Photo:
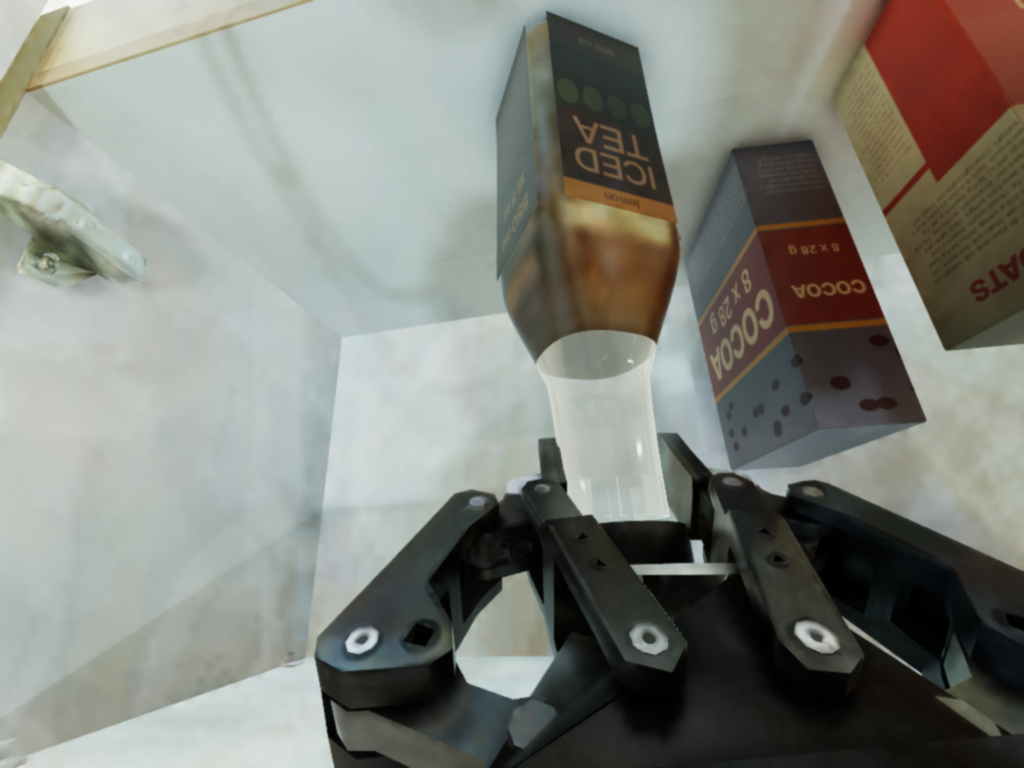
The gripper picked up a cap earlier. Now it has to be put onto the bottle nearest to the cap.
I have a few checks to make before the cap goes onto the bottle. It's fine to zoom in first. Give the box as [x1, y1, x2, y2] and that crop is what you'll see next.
[500, 430, 700, 630]
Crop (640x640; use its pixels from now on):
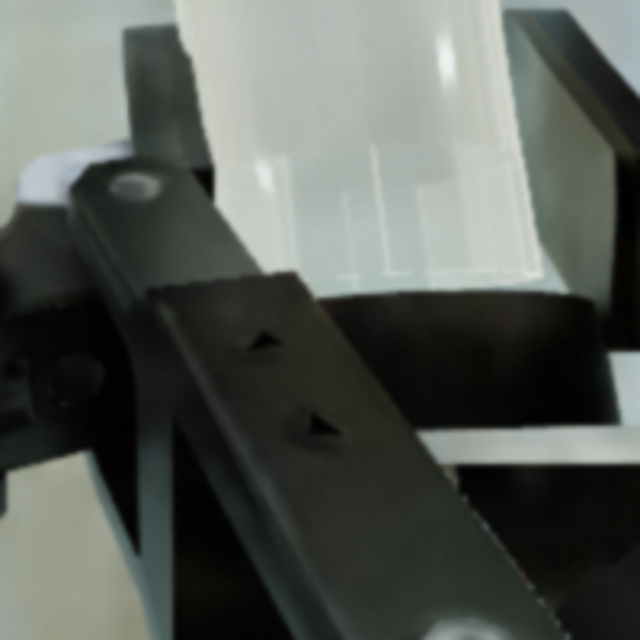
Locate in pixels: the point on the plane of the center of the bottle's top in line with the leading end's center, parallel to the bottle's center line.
(386, 284)
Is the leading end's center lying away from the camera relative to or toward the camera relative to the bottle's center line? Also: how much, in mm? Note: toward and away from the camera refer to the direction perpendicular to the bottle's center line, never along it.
Can't tell exactly from this view: somewhere between 7.0 mm toward and 17.0 mm away. I'd look again from closer, or from another side.
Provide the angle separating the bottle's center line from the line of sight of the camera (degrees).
87 degrees
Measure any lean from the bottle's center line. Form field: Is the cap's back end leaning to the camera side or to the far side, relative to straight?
The back end leans 4° to the camera side.
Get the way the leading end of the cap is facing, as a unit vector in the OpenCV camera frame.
[-0.02, -0.90, 0.43]
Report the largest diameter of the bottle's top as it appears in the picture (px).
339 px
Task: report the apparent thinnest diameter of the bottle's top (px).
19 px
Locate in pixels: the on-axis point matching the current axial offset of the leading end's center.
(374, 319)
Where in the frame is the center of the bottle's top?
(370, 287)
